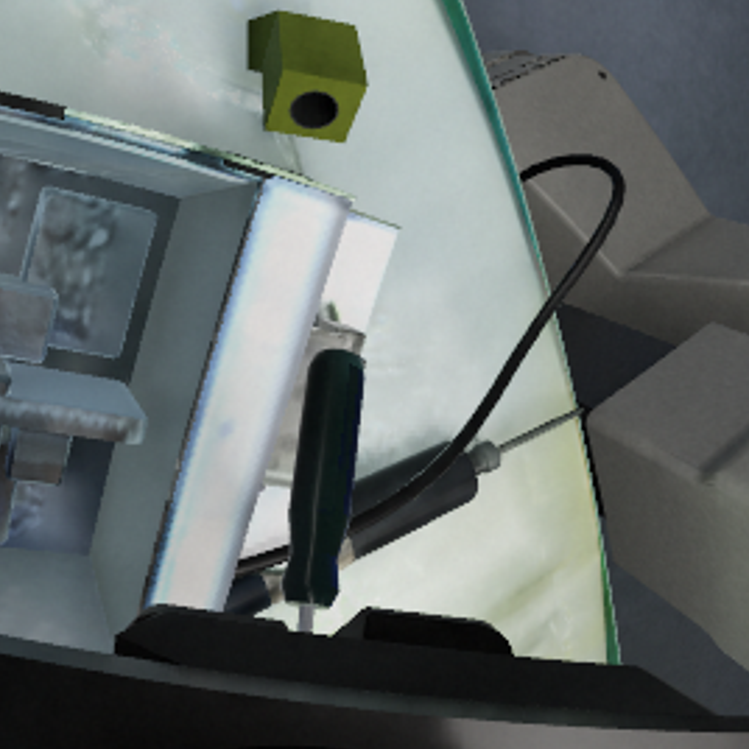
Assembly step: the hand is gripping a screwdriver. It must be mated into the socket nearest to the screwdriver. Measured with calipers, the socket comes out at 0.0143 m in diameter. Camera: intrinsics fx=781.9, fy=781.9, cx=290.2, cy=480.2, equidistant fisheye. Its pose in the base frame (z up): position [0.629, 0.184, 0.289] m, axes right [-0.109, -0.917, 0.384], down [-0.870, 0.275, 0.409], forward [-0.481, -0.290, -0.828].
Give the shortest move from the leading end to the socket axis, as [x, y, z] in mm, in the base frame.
[-2.6, -1.2, -1.5]
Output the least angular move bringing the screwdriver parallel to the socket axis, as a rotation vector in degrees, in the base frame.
[9, 9, 3]
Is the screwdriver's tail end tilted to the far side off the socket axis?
yes
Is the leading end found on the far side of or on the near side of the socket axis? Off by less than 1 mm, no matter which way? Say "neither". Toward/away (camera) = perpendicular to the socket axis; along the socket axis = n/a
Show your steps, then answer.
Leading end at (338, 354), socket at (314, 110)
Gap along the axis ≈ 98.5 mm
Pushed straight in, it lands at (311, 102)
Its miss has a component of 7.8 px to the near side
Scale that way ≈ 2.44 px/mm
Offset = 7.8 / 2.44 = 3.2 mm
Answer: near side
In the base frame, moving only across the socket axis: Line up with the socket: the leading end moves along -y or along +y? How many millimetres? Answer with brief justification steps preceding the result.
Move right ≈ 0.5 mm, along [0.01, -0.91, 0.41]
Move to the far side ≈ 3.2 mm, along [-0.81, -0.24, -0.53]
y: 0.5 × -0.91 + 3.2 × -0.24 = -1.2 mm
Answer: 1.2 mm -y
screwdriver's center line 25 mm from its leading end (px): (326, 453)
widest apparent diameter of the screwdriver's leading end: 50 px
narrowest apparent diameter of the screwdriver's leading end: 22 px
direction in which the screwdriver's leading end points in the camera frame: [0.13, -0.95, 0.29]
